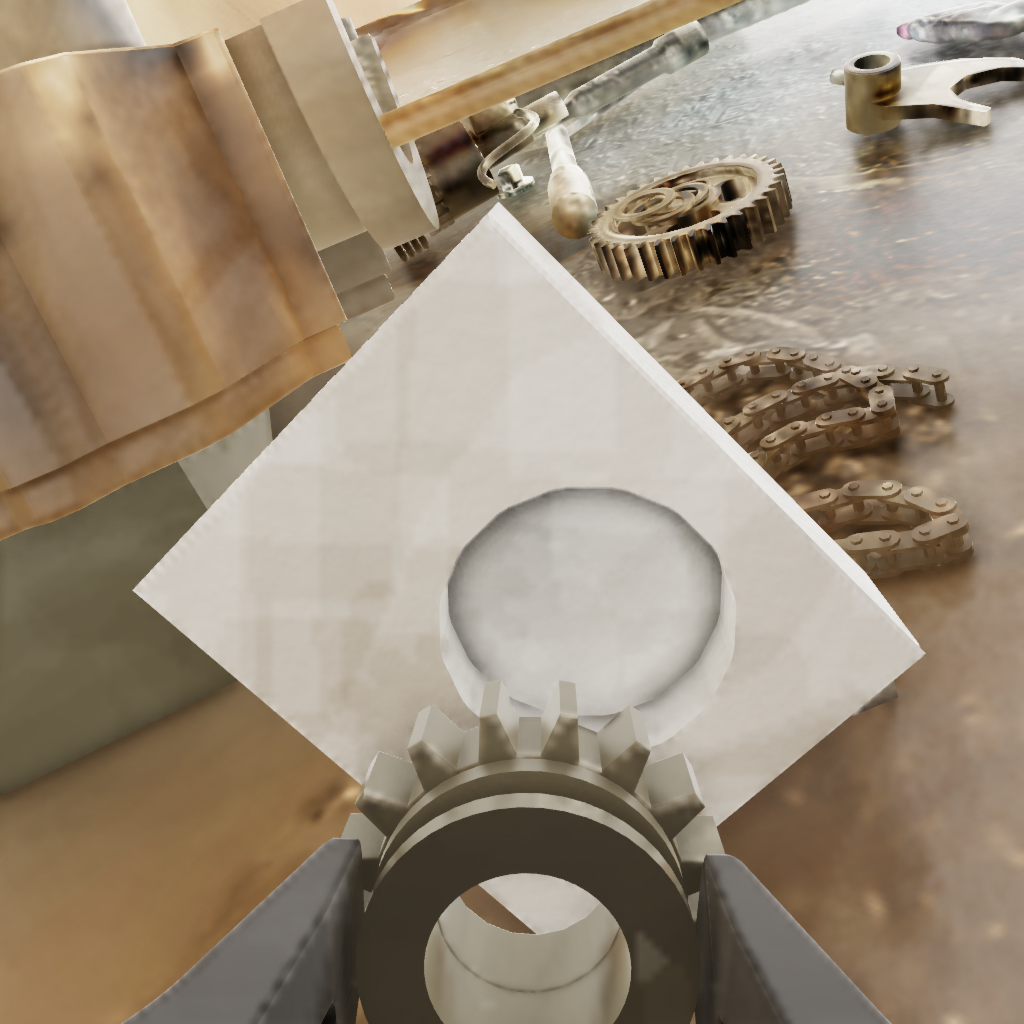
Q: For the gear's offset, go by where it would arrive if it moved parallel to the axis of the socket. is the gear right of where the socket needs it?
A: no
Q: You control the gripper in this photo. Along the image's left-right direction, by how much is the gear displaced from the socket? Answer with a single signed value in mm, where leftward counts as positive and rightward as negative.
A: +7.2 mm
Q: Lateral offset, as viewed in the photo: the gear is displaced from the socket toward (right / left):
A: Left
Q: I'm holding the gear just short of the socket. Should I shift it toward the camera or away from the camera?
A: I should shift it toward the camera.
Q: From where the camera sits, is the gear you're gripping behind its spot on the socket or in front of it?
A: Behind
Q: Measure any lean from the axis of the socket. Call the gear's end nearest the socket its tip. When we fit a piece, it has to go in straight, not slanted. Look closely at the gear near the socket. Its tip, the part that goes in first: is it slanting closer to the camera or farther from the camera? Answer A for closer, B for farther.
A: B
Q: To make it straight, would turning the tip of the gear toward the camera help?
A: Yes
